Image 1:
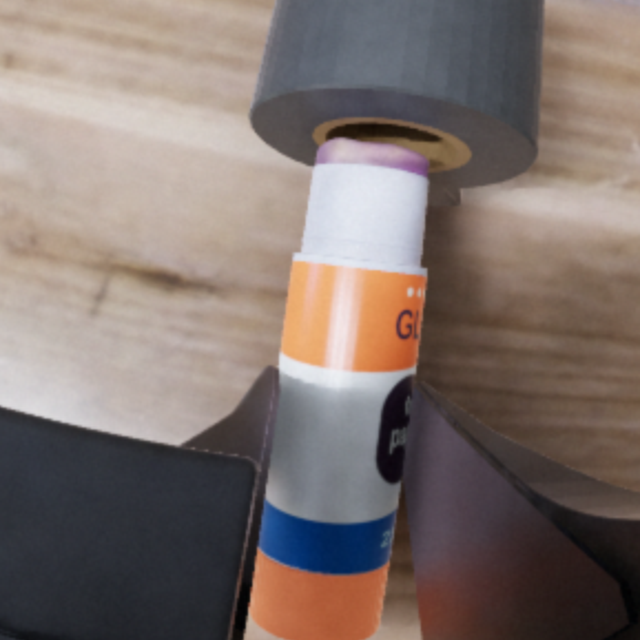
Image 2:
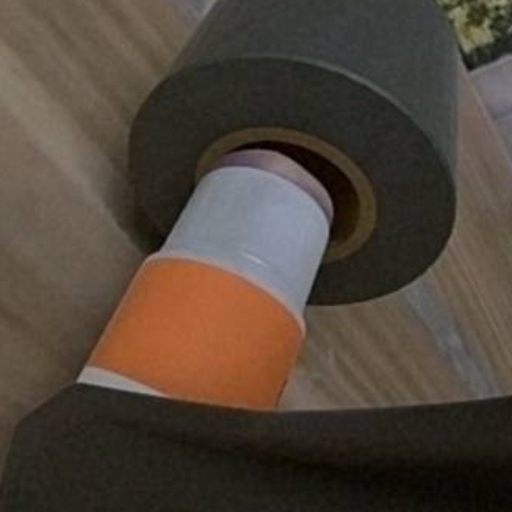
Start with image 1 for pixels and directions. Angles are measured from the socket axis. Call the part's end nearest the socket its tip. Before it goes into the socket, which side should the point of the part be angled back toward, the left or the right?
It should be angled back toward the right.

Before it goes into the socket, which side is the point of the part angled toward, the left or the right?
It's angled toward the left.

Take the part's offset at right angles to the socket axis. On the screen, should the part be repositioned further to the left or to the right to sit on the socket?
It should be repositioned further to the right.

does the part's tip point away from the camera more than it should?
no

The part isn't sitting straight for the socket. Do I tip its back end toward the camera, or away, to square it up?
Toward

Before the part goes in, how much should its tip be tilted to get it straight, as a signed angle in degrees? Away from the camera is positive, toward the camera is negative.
+8°

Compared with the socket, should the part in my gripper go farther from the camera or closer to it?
It should go farther from the camera.
